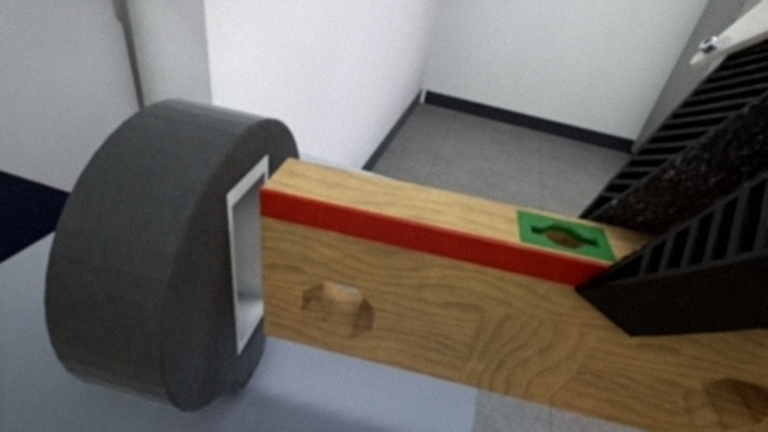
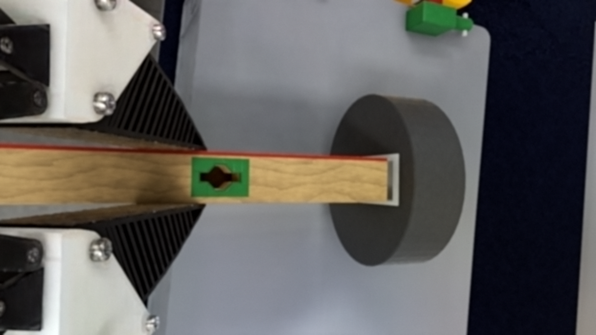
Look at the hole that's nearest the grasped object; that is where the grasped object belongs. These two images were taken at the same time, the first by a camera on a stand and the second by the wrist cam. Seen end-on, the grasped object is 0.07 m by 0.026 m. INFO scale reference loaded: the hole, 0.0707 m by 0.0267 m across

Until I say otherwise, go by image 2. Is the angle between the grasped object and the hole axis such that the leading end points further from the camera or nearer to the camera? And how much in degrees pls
Further, 1°
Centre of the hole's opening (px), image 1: [252, 261]
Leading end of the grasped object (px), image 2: [357, 179]
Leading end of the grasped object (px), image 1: [275, 250]

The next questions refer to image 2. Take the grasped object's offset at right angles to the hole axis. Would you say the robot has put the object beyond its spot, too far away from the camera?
No

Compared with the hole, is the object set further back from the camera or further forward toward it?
Further forward
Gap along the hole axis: 10.0 mm

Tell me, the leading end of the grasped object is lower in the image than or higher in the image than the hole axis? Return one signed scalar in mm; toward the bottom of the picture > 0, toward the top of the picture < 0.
-0.1
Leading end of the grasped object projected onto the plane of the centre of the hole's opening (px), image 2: [370, 179]
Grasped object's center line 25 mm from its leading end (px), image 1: [336, 264]
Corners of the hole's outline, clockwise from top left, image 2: [340, 161], [393, 157], [392, 201], [339, 197]
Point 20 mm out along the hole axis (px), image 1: [298, 273]
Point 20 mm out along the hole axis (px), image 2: [337, 179]
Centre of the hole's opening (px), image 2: [363, 179]
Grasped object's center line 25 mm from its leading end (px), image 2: [323, 178]

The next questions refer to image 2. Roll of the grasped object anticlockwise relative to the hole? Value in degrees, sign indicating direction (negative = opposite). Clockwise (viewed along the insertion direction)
-1

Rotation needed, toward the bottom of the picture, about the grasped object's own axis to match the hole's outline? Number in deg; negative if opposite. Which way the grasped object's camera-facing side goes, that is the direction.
-1
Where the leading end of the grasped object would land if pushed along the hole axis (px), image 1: [251, 244]
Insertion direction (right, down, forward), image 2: [0.93, 0.03, 0.38]
